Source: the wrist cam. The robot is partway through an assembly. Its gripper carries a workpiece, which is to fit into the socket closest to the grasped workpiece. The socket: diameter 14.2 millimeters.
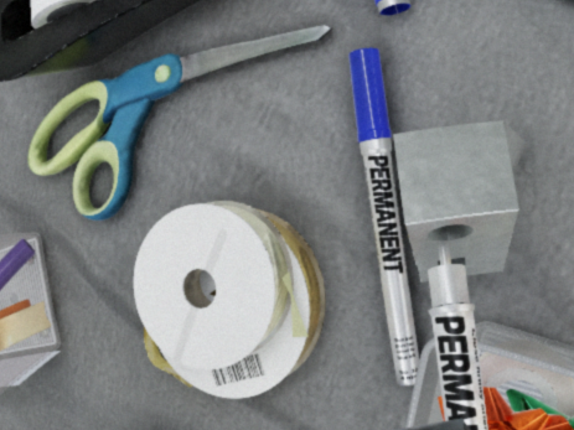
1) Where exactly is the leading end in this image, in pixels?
(443, 242)
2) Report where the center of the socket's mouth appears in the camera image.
(450, 233)
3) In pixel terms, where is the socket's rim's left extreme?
(427, 236)
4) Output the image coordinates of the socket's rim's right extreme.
(473, 229)
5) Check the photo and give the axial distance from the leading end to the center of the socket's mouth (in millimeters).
2.9
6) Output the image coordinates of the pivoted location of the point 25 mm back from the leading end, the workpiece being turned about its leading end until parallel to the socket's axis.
(454, 320)
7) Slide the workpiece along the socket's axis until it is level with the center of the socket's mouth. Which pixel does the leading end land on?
(441, 234)
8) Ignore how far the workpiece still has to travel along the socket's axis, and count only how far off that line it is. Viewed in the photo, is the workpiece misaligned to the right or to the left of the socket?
Left
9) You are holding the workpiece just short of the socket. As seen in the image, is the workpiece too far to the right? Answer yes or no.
No
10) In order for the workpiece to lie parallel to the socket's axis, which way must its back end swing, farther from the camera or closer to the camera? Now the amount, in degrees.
4° closer
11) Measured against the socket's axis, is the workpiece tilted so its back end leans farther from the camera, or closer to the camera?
farther
